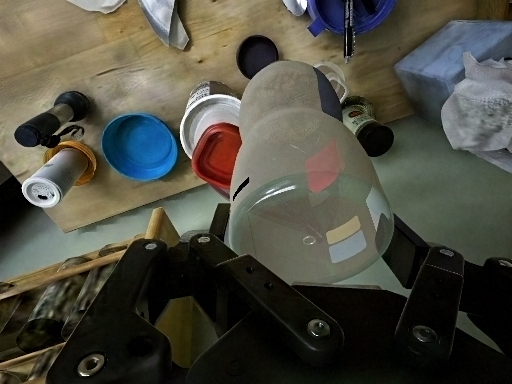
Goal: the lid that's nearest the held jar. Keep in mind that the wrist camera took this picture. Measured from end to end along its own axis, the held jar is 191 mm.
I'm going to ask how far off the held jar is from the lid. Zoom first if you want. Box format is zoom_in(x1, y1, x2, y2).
zoom_in(190, 10, 470, 290)
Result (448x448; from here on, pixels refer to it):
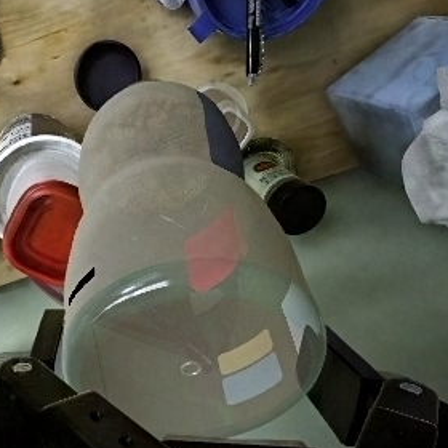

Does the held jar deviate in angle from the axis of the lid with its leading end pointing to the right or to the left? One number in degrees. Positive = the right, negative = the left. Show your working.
Leading end at (150, 128)
50 mm back along its center line: (156, 166)
If it were straight, that would be at (171, 148)
The difference has a component of 13.1 px to the left
At about 1.87 px/mm, that's 13.1 / 1.87 = 7.0 mm
Its back end leans asin(7.0 / 50) = 8° that way, so its leading end points to the right
So: +8

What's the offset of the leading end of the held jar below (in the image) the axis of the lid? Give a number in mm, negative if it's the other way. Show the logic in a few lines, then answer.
Leading end at (150, 128), lid at (108, 78)
Gap along the axis ≈ 193.4 mm
Pushed straight in, it lands at (106, 84)
Its miss has a component of 6.4 px toward the bottom of the picture
Scale that way ≈ 1.14 px/mm
Offset = 6.4 / 1.14 = 5.6 mm
So: +5.6

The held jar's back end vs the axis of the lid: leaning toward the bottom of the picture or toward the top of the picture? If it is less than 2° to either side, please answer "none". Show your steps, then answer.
Leading end at (150, 128)
50 mm back along its center line: (156, 166)
If it were straight, that would be at (171, 148)
The difference has a component of 18.1 px toward the bottom of the picture
At about 1.92 px/mm, that's 18.1 / 1.92 = 9.4 mm
Its back end leans asin(9.4 / 50) = 11° that way, so its leading end points toward the top of the picture
So: Down

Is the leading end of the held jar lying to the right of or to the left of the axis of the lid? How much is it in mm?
Left, 2.3 mm
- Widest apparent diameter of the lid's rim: 68 px
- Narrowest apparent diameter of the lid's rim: 61 px
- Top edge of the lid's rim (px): (108, 42)
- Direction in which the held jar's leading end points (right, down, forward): [0.01, -0.67, 0.74]
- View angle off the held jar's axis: 23°
